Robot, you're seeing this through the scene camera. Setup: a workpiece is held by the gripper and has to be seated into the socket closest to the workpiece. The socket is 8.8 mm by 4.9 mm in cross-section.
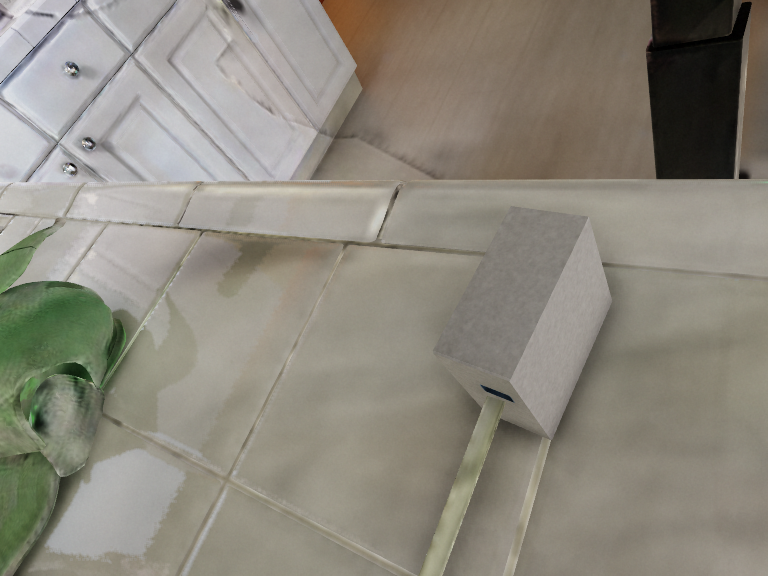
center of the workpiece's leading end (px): (496, 399)
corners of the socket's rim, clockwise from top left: (479, 384), (509, 395), (514, 402), (485, 391)
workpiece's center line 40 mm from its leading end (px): (438, 552)
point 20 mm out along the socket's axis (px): (463, 462)
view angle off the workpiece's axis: 79 degrees
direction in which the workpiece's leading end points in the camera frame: [0.41, -0.86, 0.30]
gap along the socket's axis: 1.4 mm
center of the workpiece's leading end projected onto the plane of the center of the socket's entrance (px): (498, 394)
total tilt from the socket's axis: 5 degrees
